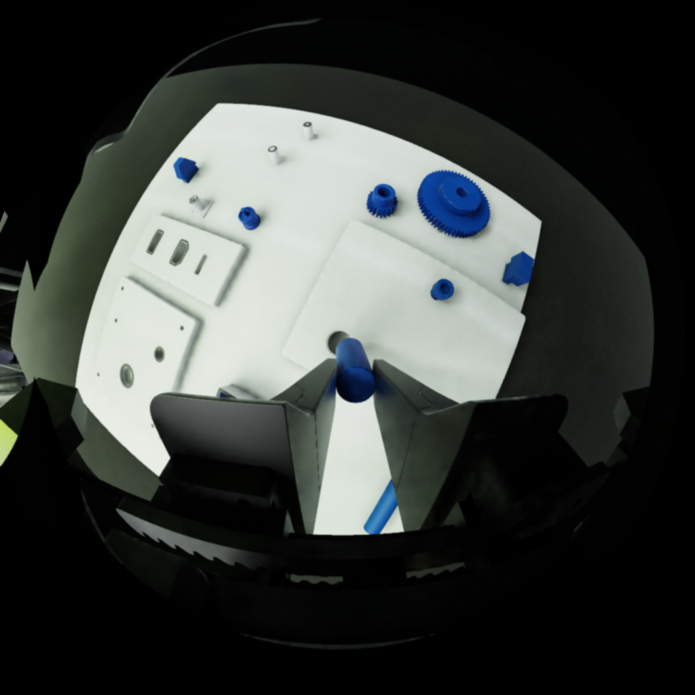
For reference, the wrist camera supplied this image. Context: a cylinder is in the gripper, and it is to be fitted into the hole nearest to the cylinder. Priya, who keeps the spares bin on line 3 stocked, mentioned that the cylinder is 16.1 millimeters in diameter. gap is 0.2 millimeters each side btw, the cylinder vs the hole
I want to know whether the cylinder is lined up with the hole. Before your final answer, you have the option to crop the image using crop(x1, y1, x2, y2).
crop(310, 300, 410, 400)
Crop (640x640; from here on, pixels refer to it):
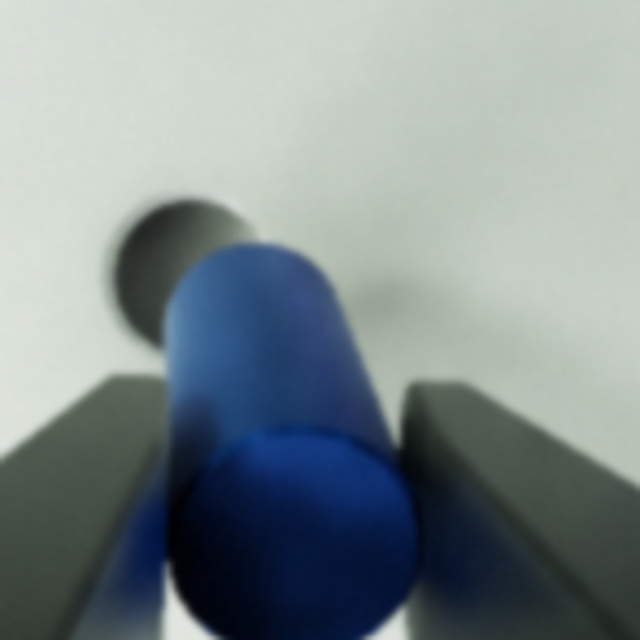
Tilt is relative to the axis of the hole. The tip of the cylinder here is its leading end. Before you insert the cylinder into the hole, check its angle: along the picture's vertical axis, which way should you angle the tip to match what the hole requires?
Down
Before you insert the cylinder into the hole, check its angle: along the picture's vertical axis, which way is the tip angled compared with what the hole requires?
Up
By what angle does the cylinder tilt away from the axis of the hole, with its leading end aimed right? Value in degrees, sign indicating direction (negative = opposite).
-2.4
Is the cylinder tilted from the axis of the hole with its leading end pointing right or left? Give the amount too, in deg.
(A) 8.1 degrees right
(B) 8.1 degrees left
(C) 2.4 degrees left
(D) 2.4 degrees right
C
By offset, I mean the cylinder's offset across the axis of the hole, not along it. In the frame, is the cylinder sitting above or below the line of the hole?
Below
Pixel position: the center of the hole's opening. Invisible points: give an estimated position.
(188, 275)
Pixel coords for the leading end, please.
(253, 327)
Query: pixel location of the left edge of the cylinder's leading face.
(164, 328)
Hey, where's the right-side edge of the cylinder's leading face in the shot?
(342, 326)
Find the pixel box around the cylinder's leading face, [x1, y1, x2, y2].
[164, 240, 342, 412]
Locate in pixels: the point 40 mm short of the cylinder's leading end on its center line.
(286, 494)
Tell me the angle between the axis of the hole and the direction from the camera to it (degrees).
1.9 degrees
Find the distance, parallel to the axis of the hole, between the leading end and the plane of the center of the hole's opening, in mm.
Can't tell exactly when looking along the axis: probably 0 to 17 mm. A look from the side would help.
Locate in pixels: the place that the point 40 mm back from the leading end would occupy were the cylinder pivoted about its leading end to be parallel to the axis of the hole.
(261, 335)
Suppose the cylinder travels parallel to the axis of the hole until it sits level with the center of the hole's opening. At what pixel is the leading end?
(252, 325)
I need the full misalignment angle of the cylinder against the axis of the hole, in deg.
15.6 degrees
